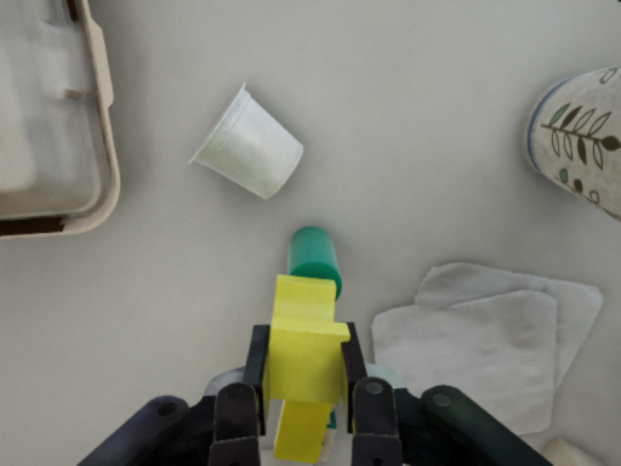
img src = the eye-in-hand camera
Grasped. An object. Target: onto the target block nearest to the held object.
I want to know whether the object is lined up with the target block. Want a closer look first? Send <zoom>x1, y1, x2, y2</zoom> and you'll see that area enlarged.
<zoom>160, 220, 360, 420</zoom>
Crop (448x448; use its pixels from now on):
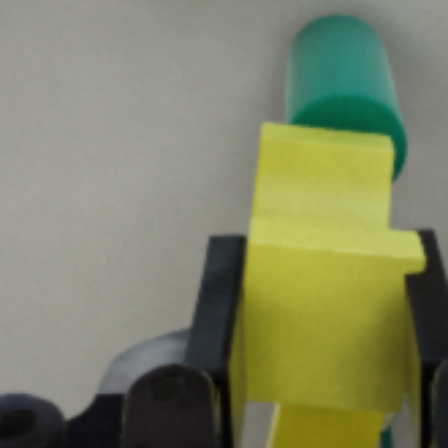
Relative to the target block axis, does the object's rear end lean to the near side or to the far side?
Near side
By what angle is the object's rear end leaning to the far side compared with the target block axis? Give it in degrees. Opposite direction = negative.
-5
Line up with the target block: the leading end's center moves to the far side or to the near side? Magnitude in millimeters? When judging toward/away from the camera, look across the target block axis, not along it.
Near side, 8 mm
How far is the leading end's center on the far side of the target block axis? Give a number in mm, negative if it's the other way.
8
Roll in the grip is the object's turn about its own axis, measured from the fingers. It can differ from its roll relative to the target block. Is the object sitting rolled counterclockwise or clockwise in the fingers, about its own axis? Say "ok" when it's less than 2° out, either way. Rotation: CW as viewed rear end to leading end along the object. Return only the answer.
Clockwise
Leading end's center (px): (319, 188)
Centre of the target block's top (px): (345, 151)
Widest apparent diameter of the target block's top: 124 px
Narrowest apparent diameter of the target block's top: 112 px
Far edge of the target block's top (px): (348, 206)
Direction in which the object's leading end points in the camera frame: [-0.04, -0.22, 0.97]
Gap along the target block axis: 2 mm
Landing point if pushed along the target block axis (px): (319, 184)
